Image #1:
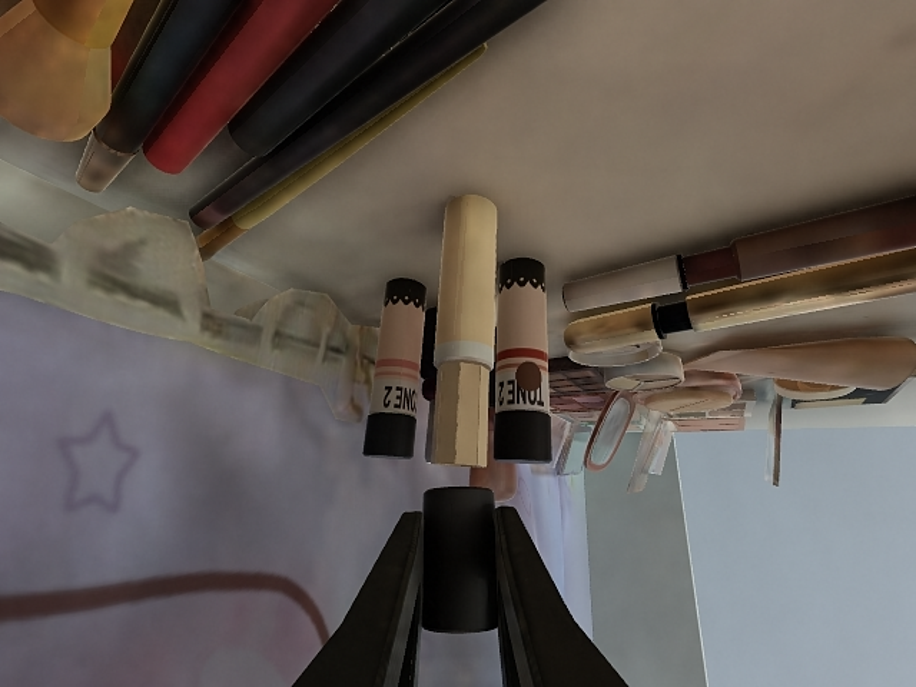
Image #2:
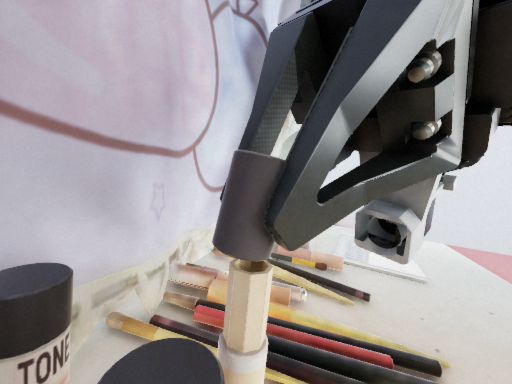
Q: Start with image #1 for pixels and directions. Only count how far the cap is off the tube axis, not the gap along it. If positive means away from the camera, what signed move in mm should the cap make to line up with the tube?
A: -5.1 mm
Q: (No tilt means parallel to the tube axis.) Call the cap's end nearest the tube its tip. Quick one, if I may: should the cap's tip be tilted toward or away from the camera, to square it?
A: Toward
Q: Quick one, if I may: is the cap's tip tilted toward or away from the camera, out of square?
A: Away
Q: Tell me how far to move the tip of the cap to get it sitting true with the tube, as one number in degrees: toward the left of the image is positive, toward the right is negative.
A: -4°
